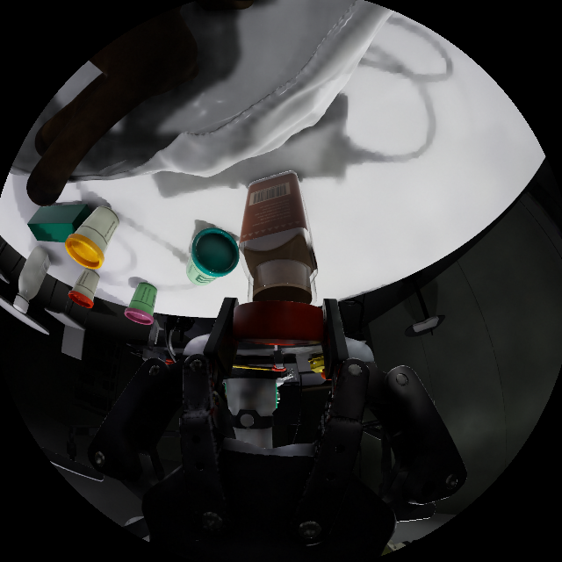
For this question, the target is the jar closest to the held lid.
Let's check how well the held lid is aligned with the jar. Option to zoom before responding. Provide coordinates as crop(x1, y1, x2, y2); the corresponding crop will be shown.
crop(180, 220, 350, 390)
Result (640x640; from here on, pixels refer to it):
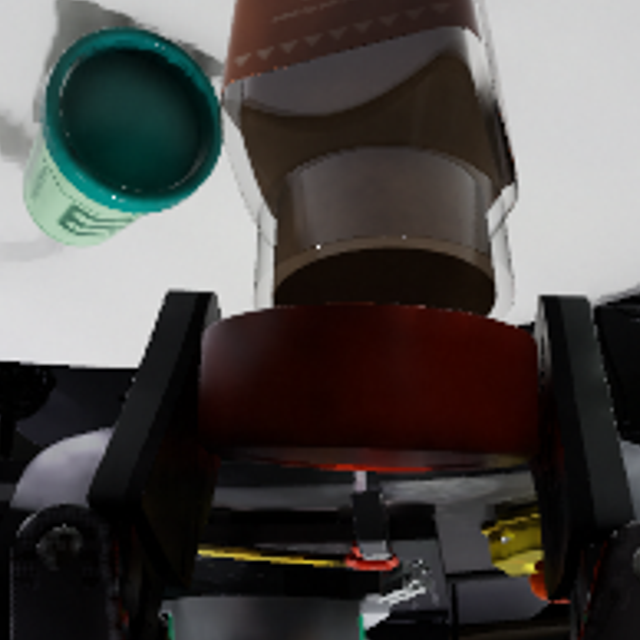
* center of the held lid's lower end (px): [369, 347]
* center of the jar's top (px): [384, 307]
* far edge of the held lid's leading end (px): [373, 377]
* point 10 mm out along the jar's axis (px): [386, 371]
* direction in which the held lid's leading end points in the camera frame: [0.03, -0.93, 0.37]
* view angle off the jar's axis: 62°
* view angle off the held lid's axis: 77°
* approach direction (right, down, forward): [-0.03, -0.83, 0.55]
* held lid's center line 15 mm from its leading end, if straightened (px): [372, 455]
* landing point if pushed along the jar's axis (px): [368, 289]
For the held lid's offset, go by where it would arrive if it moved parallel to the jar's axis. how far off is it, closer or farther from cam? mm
closer, 6 mm
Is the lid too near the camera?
Yes
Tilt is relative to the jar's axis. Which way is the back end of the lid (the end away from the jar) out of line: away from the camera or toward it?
Away from the camera
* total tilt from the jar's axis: 12°
